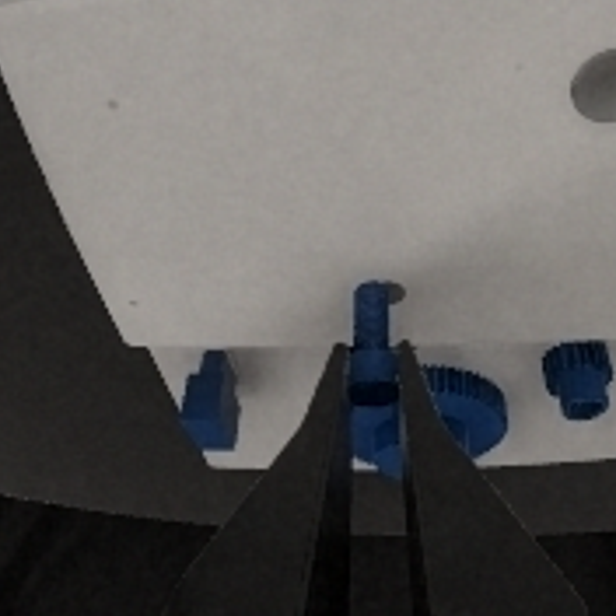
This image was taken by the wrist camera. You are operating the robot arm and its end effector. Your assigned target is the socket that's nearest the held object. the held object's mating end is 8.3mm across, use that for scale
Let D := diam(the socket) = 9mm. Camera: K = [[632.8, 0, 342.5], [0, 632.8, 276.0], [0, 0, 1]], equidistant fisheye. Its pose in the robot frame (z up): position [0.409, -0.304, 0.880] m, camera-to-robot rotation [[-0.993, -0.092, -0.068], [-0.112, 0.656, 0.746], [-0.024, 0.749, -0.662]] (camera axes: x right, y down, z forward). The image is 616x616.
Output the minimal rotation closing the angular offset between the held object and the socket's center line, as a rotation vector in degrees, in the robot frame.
[2, 0, 0]
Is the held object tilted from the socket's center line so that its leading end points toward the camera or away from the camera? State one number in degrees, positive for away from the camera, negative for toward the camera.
-2
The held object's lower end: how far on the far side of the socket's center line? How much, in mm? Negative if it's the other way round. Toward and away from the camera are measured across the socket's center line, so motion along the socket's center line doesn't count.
-1.7
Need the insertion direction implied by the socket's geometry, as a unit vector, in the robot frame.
[0.00, 0.00, -1.00]
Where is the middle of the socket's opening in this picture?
(387, 294)
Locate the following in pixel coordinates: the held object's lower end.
(371, 291)
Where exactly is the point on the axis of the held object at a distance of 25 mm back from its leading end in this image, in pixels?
(372, 381)
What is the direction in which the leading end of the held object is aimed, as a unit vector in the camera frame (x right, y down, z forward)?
[0.02, -0.77, 0.64]
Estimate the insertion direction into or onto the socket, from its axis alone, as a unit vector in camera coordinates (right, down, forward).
[0.02, -0.75, 0.66]
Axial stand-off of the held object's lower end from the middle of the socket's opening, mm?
0.6 mm
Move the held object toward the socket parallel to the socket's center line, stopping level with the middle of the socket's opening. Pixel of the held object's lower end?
(371, 289)
